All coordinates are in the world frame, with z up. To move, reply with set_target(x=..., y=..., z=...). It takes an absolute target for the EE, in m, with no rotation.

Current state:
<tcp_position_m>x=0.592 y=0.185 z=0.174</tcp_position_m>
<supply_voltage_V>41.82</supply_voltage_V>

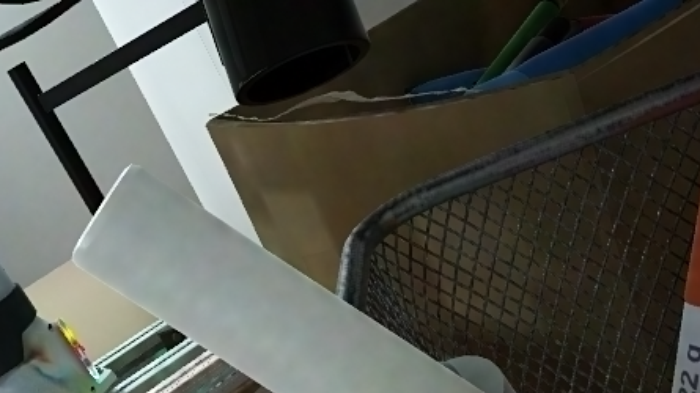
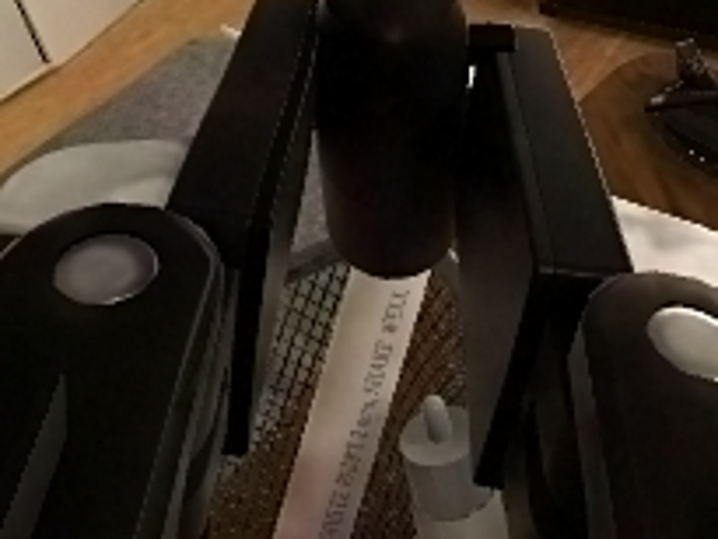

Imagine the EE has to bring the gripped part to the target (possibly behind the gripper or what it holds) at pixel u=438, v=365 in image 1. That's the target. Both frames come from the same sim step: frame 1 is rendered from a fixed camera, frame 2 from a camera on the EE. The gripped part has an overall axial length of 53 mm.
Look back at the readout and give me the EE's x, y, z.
x=0.592 y=0.185 z=0.174
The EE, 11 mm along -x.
set_target(x=0.581, y=0.185, z=0.174)
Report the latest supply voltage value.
41.82 V
